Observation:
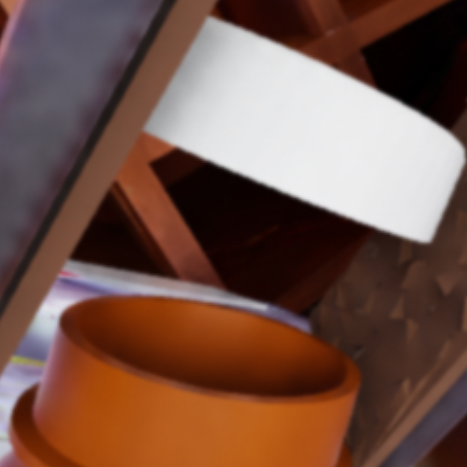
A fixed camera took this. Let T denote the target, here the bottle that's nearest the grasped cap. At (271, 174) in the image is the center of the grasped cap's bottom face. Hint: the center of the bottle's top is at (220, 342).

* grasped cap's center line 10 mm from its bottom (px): (309, 88)
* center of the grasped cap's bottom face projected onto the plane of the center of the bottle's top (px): (222, 341)

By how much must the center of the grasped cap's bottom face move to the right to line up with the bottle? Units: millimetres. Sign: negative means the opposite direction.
-0.2

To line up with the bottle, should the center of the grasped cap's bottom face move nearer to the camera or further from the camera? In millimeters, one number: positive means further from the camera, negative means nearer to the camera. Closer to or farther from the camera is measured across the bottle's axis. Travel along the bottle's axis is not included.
-0.3

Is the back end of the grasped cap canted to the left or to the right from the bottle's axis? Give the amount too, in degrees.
right, 7 degrees

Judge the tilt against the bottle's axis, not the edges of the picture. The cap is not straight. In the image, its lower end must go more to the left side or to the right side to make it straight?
right
